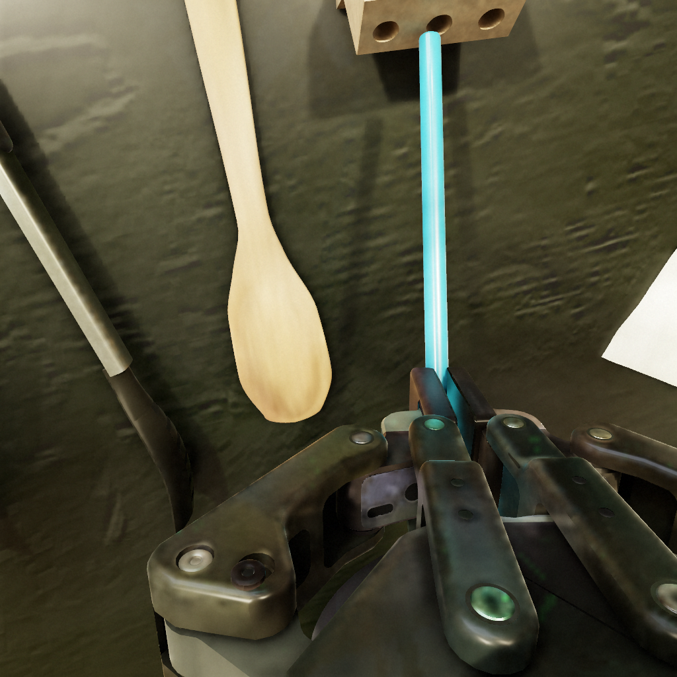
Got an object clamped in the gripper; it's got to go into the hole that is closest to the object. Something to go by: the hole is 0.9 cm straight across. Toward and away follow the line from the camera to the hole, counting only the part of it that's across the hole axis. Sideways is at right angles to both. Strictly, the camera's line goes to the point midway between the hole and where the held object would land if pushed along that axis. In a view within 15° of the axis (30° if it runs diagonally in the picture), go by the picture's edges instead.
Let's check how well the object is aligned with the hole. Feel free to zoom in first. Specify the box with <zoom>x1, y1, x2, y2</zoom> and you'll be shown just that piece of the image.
<zoom>340, 0, 490, 150</zoom>
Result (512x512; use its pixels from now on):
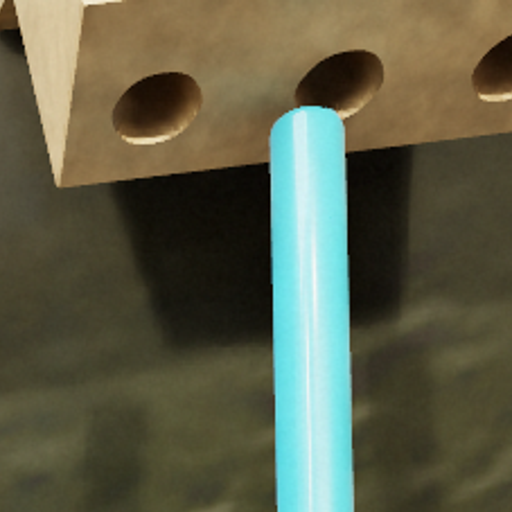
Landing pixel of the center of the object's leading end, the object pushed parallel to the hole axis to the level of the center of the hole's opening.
[300, 98]
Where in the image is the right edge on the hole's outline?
[384, 67]
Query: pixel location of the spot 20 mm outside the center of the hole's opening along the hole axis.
[385, 264]
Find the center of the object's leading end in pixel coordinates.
[306, 124]
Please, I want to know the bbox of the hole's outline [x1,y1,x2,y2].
[294, 50, 383, 122]
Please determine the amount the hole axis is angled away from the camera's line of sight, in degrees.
52
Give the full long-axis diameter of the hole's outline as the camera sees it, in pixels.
97
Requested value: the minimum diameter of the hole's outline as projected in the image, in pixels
62
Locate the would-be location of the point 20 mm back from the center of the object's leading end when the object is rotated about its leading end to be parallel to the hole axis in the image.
[353, 302]
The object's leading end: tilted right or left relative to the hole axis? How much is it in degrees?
12° right
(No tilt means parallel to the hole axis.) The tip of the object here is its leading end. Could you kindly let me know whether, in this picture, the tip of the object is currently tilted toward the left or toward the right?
The tip is tilted toward the right.
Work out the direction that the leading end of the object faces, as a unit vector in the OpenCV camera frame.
[-0.01, -1.00, 0.07]
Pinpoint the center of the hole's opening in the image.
[339, 87]
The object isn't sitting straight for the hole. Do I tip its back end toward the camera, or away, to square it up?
Toward
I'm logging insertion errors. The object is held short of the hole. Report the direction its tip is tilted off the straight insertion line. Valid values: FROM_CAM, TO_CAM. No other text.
TO_CAM
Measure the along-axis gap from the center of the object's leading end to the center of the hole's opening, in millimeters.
2.9
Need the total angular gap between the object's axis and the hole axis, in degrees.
13
